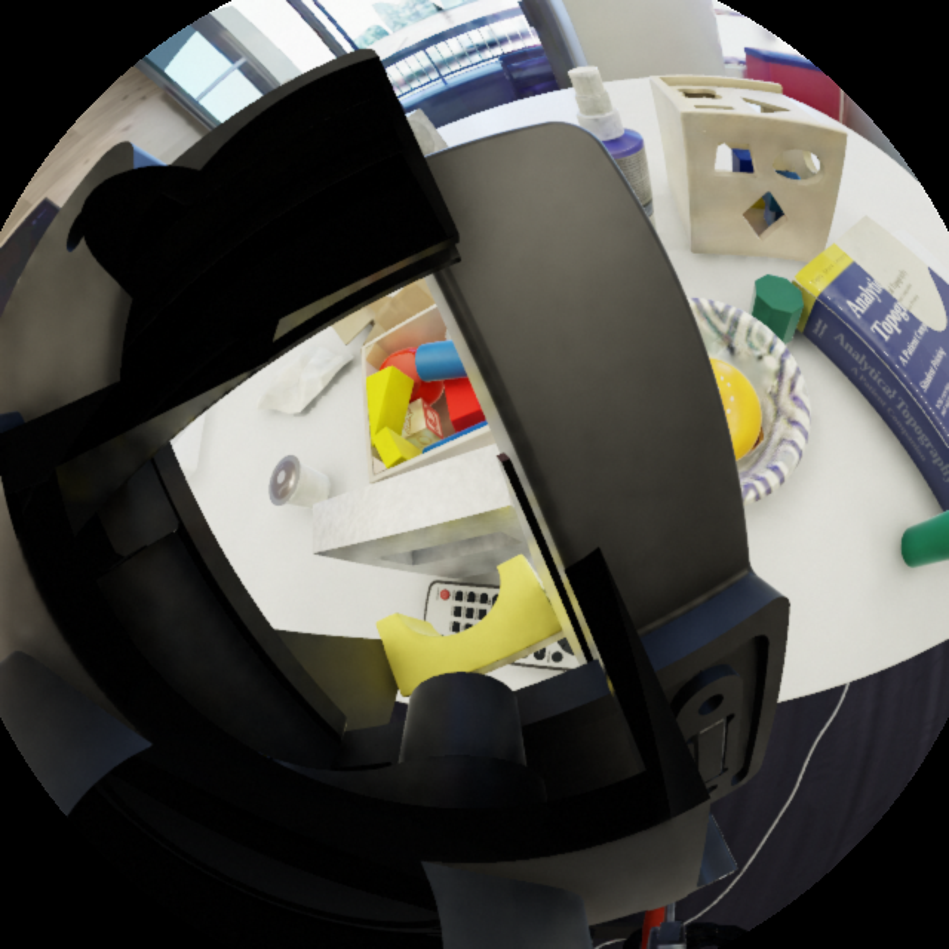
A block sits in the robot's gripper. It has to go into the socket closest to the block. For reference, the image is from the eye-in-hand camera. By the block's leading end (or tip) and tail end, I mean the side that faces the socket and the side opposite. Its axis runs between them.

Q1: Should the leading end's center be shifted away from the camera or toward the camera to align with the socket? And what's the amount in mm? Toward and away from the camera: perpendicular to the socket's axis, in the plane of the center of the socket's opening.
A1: Can't tell exactly from this view: probably between 22.0 mm away and 37.0 mm away. A closer look or another angle would help.

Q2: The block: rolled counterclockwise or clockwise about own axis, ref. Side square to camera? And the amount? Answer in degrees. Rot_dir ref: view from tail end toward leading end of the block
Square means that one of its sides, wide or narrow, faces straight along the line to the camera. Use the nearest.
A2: counterclockwise, 15 deg

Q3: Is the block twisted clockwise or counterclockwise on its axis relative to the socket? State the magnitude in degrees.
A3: clockwise, 8 deg

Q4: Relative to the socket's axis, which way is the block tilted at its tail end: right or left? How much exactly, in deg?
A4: right, 14 deg

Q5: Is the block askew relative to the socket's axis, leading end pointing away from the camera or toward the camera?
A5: away

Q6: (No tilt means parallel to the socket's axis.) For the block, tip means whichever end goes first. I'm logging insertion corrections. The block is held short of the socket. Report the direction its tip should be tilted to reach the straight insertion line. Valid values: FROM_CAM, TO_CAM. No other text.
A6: TO_CAM

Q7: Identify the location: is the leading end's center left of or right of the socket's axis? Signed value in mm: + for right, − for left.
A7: 1.9

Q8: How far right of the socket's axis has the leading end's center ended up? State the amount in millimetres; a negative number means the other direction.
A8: 1.9
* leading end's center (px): [459, 597]
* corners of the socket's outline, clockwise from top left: [374, 558], [499, 530], [523, 542], [412, 565]
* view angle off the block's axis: 73 deg
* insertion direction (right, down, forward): [-0.13, -0.91, 0.39]
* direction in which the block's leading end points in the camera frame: [-0.36, -0.75, 0.56]

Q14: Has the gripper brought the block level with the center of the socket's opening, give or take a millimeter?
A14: no
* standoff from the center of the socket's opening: 23.1 mm
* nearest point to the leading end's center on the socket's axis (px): [454, 601]
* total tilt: 19 deg
